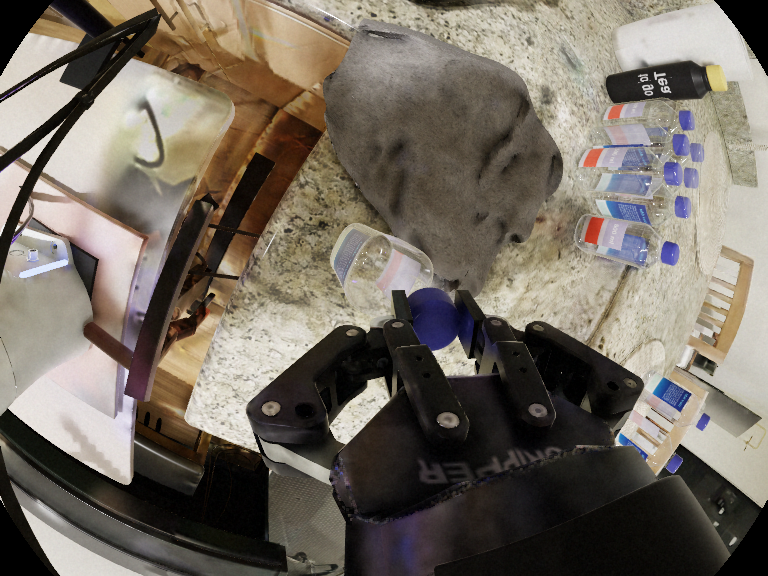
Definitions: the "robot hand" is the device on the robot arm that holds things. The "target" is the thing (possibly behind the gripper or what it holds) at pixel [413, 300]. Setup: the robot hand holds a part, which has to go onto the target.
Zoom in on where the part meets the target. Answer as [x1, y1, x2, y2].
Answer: [380, 270, 480, 370]
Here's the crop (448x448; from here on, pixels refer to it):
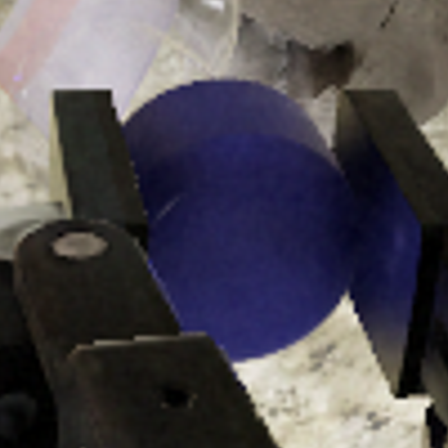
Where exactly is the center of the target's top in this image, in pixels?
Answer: (149, 138)
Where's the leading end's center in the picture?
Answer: (213, 190)
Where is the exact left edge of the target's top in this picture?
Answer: (58, 147)
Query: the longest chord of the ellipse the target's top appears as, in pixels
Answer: 189 px
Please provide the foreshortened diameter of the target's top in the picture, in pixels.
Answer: 165 px
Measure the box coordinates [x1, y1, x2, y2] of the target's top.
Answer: [59, 48, 234, 225]
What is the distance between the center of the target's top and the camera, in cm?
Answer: 18.3 cm
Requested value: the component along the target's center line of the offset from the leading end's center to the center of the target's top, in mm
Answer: 13.9 mm
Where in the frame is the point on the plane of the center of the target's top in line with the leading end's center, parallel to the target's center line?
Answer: (173, 154)
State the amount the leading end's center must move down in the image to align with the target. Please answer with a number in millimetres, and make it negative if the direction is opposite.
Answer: -2.6
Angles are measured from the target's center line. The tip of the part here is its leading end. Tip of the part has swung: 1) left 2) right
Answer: 2
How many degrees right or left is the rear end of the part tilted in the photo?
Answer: 12° left.
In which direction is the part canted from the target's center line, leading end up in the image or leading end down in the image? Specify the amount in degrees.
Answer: Up, 5°
